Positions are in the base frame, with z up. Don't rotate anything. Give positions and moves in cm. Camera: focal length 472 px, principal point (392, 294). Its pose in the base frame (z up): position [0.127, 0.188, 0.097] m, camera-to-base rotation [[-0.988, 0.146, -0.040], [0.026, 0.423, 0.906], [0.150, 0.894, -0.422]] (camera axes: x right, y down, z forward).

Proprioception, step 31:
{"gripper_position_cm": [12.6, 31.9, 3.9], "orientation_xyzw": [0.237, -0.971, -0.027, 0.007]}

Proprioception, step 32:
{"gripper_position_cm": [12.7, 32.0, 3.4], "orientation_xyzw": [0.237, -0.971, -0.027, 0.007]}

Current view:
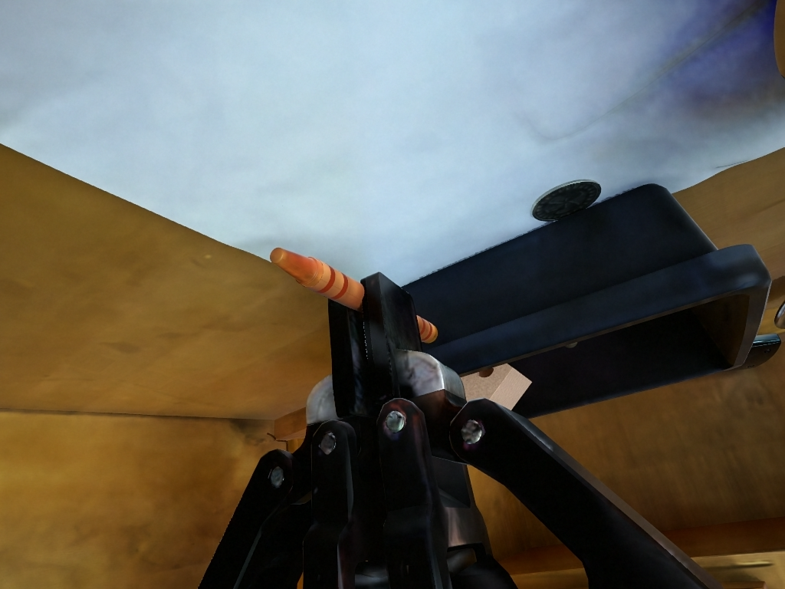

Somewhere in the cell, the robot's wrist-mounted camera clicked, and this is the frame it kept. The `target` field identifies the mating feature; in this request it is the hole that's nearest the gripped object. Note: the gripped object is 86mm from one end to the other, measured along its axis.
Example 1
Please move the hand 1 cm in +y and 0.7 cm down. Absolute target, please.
[12.7, 33.0, 2.7]
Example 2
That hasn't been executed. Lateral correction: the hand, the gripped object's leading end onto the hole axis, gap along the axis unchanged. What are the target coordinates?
[12.8, 32.1, 3.3]
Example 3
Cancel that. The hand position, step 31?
[12.6, 31.9, 3.9]
